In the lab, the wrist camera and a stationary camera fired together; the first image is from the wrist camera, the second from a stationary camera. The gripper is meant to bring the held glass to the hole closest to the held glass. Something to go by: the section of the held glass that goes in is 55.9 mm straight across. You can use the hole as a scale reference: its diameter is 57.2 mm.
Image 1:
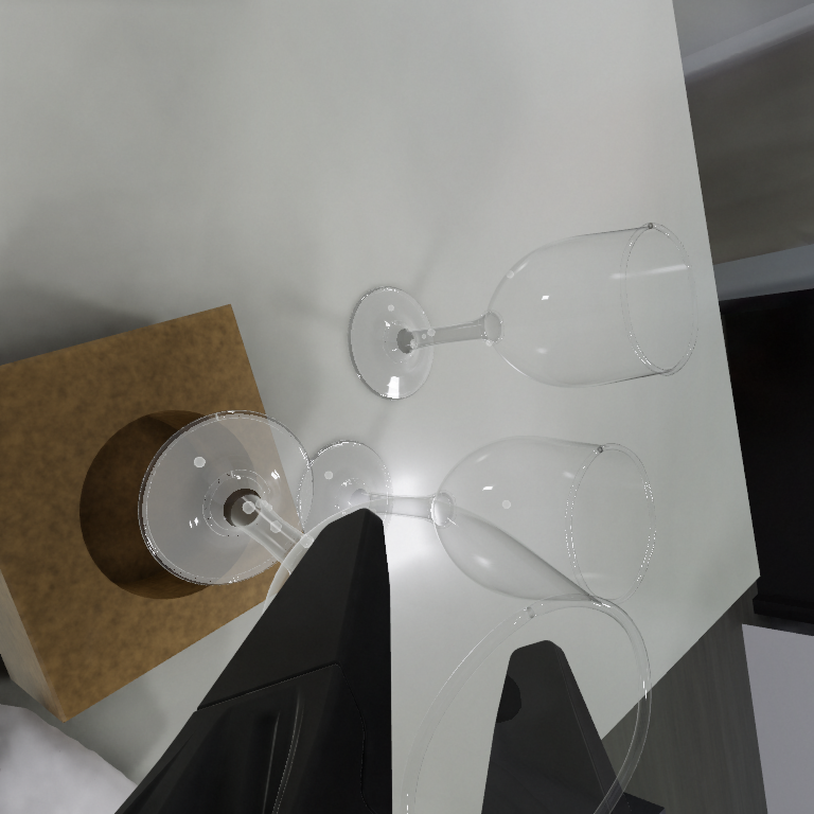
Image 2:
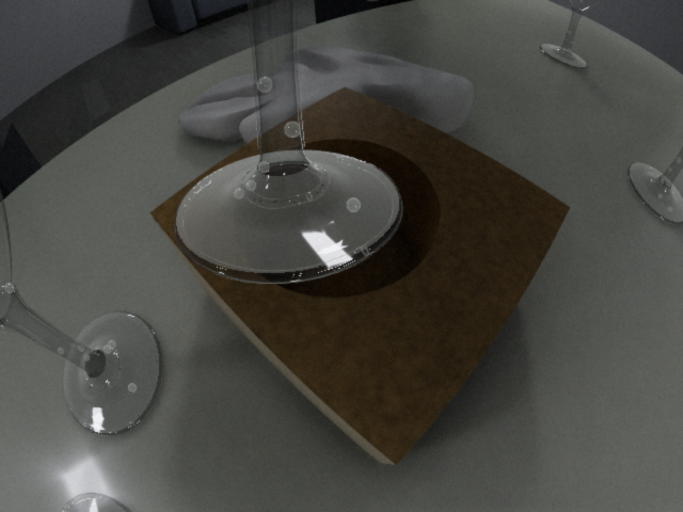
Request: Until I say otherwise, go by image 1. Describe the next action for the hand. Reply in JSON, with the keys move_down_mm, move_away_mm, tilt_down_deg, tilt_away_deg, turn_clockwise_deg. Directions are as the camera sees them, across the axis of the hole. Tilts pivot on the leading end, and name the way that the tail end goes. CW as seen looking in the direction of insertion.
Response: {"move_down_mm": 3.6, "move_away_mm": -13.2, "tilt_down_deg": -15, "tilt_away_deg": 7, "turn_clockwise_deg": 0}
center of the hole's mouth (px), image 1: x=177, y=503
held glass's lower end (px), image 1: x=230, y=497
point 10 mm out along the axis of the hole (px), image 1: x=192, y=505
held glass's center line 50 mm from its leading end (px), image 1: x=296, y=553
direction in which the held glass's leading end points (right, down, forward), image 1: [-0.54, -0.18, 0.82]
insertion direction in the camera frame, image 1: [-0.68, 0.04, 0.73]
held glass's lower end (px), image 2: x=286, y=204
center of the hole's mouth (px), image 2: x=335, y=202
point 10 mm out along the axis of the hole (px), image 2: x=333, y=176
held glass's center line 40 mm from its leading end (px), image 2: x=274, y=36
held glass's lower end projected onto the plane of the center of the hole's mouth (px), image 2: x=291, y=225
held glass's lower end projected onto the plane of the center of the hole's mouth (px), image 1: x=217, y=496

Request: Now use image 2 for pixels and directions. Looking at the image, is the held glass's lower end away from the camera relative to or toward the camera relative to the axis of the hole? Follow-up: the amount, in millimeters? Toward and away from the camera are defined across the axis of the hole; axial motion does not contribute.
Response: toward, 5 mm

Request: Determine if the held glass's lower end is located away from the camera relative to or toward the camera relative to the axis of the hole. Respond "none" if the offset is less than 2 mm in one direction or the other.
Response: toward
